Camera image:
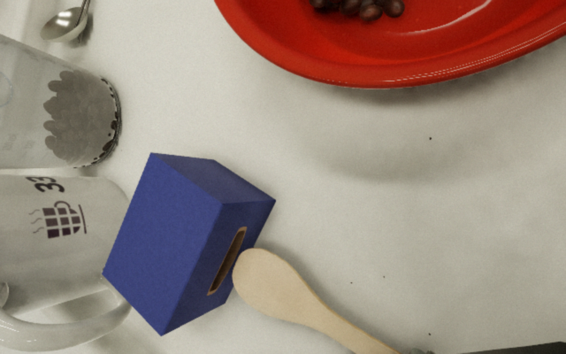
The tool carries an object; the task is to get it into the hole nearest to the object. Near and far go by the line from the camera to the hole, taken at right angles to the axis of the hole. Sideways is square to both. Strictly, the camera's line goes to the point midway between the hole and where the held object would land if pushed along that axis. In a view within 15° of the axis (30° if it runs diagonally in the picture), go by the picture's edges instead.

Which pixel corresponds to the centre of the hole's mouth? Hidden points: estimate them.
(228, 260)
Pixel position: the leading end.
(236, 262)
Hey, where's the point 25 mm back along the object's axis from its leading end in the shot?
(277, 288)
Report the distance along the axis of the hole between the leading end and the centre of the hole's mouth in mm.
2 mm
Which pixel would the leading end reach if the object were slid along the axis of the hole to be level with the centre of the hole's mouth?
(233, 259)
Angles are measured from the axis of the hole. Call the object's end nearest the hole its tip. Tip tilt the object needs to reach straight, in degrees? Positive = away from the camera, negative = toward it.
+3°
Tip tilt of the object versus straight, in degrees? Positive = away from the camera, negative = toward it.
-3°
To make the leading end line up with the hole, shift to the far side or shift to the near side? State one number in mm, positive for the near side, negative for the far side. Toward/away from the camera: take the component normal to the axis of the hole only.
4
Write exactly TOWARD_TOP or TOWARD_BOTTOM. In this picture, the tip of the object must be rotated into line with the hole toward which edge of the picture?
TOWARD_TOP
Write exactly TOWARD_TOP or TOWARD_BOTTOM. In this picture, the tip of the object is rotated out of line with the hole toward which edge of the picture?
TOWARD_BOTTOM
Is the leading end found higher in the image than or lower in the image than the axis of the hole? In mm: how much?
2 mm higher
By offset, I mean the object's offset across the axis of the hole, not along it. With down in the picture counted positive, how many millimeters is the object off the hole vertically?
-2 mm
